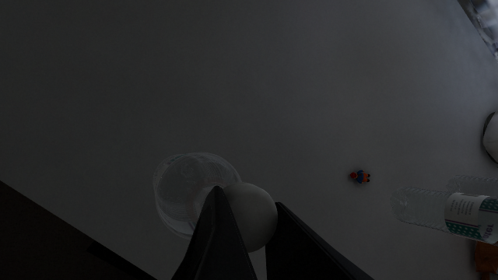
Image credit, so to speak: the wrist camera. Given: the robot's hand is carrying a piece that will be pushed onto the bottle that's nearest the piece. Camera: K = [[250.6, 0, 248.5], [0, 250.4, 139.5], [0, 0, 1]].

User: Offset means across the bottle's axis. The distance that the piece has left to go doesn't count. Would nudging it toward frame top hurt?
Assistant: Yes

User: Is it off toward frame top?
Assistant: Yes

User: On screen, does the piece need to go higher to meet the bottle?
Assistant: No

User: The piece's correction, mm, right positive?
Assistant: -2 mm

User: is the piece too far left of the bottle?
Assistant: no

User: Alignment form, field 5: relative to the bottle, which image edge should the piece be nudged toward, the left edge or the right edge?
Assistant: Left edge
